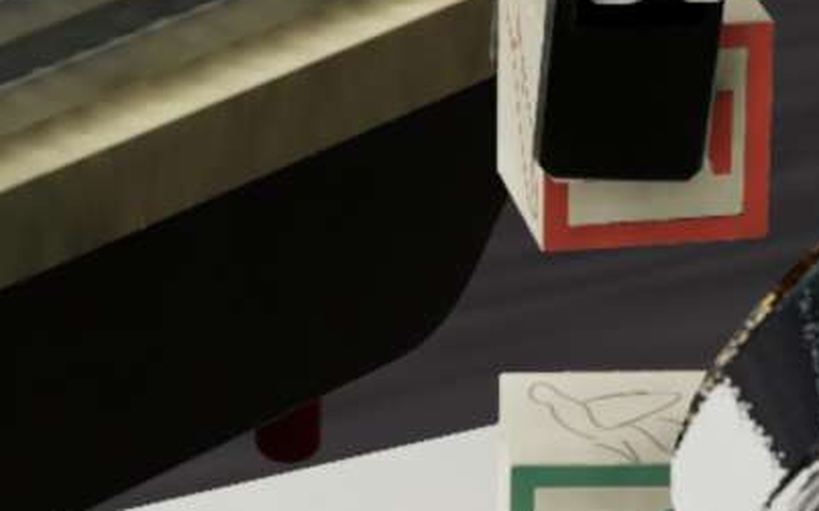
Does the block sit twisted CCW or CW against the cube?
It sits twisted 9° CCW.

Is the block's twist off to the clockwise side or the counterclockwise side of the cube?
counterclockwise

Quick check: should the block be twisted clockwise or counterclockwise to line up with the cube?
clockwise

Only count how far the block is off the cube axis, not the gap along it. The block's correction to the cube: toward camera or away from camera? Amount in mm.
Away from camera, 1.7 mm.

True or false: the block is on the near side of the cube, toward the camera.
True

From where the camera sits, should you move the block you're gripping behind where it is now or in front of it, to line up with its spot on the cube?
Behind

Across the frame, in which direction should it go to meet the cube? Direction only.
left

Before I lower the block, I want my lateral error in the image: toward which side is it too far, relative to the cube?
The right.
